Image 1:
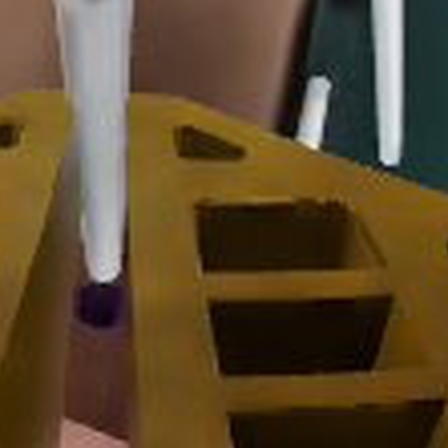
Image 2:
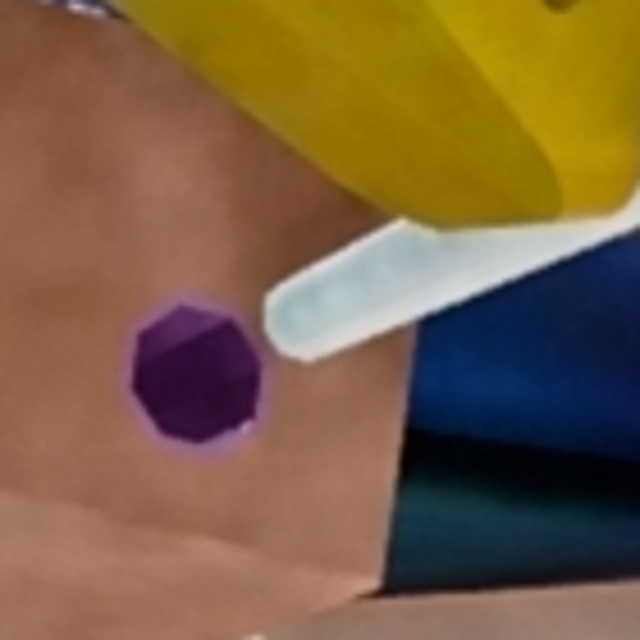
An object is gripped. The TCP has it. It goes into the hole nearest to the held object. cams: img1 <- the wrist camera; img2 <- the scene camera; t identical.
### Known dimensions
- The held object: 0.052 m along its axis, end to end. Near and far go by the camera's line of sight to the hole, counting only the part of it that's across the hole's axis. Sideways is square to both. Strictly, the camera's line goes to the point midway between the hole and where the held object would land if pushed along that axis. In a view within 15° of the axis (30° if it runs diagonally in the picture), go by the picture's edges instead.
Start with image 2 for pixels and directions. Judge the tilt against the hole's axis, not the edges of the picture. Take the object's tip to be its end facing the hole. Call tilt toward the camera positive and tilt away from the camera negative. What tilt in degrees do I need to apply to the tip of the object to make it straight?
-6°
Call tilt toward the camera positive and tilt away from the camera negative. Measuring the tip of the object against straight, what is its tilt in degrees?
+6°
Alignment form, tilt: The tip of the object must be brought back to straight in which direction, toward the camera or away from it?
The tip must be brought back 6° away from the camera.
